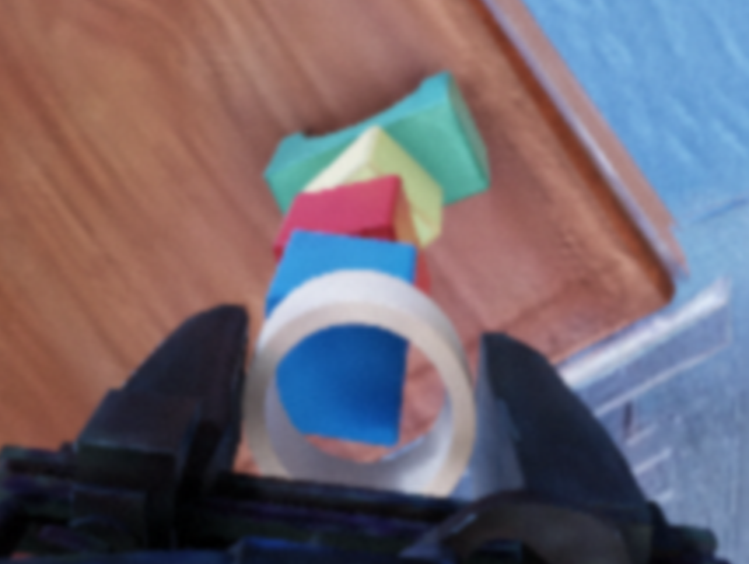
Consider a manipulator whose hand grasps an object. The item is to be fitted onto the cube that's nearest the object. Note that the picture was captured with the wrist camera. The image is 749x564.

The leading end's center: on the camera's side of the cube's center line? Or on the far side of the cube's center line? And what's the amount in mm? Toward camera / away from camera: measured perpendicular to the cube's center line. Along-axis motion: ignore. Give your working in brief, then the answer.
Leading end at (360, 376), cube at (332, 374)
Gap along the axis ≈ 6.7 mm
Pushed straight on, it lands at (364, 355)
Its miss has a component of 26.0 px towards the camera
Scale that way ≈ 4.49 px/mm
Offset = 26.0 / 4.49 = 5.8 mm
=> camera's side, 5.8 mm
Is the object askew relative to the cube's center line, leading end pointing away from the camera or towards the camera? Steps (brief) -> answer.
If it were straight, the object would be seen about 35° from end-on
It's seen about 26° from end-on
Its back end leans 35 - 26 = 9° towards the camera, so its leading end points away from the camera
=> away
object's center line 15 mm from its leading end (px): (358, 417)
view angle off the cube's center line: 35 deg
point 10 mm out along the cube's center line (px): (324, 406)
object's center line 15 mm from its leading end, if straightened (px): (351, 429)
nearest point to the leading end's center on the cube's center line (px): (327, 395)
